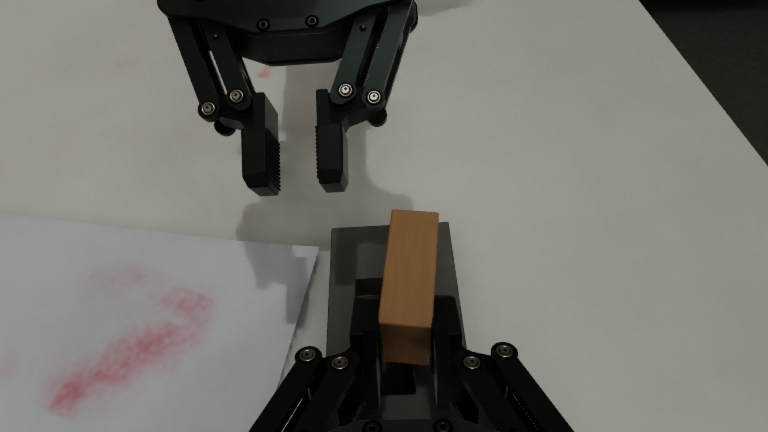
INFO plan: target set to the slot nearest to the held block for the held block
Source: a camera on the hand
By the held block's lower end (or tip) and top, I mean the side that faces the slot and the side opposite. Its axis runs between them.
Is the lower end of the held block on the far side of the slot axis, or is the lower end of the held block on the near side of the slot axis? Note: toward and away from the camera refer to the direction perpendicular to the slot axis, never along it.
far side
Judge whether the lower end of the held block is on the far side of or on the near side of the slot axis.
far side
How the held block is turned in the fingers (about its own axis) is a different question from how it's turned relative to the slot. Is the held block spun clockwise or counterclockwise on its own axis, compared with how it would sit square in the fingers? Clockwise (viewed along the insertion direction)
clockwise
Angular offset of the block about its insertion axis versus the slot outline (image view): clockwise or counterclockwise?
clockwise
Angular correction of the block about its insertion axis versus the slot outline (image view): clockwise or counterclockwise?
counterclockwise
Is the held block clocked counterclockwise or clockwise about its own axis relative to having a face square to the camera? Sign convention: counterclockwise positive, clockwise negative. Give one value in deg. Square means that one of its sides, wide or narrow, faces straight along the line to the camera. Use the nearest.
-3.2
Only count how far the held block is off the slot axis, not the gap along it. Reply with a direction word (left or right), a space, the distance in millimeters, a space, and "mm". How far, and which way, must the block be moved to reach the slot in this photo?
left 10.6 mm
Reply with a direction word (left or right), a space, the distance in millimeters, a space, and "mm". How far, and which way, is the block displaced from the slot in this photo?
right 10.6 mm
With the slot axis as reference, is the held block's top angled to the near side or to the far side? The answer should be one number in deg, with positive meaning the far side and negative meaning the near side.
-2.4
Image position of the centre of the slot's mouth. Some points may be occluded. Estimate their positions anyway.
[383, 331]
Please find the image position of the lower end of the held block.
[409, 305]
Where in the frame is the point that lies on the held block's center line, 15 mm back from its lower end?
[409, 285]
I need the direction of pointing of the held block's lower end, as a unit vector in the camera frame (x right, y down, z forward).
[0.03, 0.61, 0.79]
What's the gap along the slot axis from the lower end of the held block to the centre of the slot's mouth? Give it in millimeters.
13.3 mm
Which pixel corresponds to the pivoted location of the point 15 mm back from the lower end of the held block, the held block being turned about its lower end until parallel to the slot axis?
[408, 284]
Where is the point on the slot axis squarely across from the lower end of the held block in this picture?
[381, 314]
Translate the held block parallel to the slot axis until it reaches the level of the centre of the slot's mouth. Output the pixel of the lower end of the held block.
[409, 323]
